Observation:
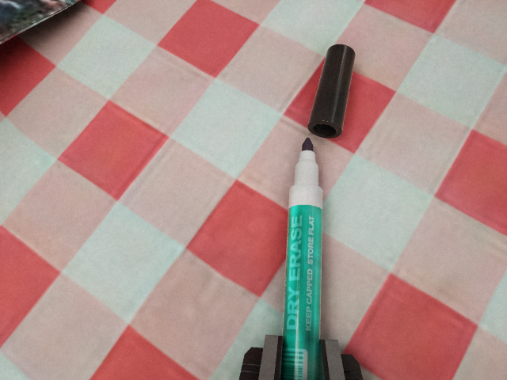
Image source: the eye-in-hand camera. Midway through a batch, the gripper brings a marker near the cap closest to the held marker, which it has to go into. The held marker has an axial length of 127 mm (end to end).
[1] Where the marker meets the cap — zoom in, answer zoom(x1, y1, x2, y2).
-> zoom(260, 100, 360, 200)
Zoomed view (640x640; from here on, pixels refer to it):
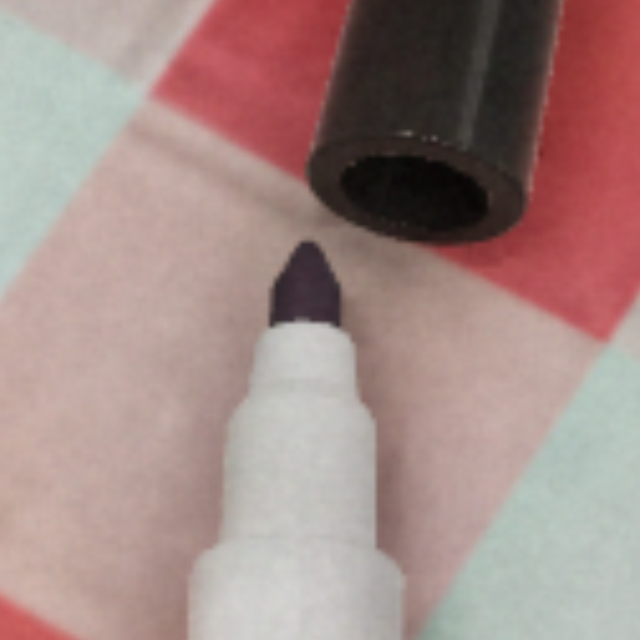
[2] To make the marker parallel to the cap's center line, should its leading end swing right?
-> yes
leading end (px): [308, 243]
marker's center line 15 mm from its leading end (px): [301, 427]
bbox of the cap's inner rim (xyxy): [340, 155, 488, 230]
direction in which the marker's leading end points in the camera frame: [0.08, -0.92, 0.38]
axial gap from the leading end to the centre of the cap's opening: 5 mm
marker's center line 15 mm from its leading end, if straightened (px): [265, 426]
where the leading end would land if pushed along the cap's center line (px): [323, 179]
